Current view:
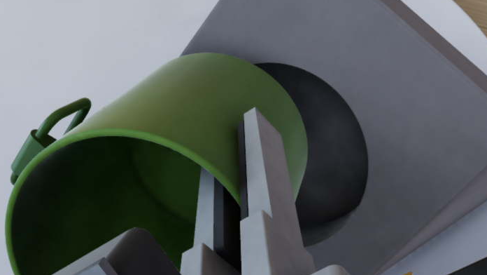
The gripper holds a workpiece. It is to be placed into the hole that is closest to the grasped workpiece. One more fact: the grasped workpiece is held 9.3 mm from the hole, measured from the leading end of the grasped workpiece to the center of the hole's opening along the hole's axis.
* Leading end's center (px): (214, 144)
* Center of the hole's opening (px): (273, 158)
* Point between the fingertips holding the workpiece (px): (242, 138)
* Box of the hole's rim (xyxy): [188, 63, 367, 248]
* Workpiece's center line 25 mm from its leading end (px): (197, 168)
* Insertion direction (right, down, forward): [0.38, -0.22, 0.90]
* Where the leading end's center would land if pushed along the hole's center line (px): (224, 139)

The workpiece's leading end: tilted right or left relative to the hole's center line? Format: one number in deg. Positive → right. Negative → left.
-11

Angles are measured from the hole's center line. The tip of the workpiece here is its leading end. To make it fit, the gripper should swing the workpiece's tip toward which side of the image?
Right

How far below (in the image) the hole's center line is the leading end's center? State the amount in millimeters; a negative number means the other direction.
-6.0

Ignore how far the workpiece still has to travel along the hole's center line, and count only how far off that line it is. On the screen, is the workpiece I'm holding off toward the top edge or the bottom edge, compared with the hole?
top

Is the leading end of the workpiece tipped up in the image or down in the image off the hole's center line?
Up

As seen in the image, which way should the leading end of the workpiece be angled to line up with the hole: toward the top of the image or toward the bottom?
bottom

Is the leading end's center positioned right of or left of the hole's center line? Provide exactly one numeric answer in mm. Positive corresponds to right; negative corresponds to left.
-22.2
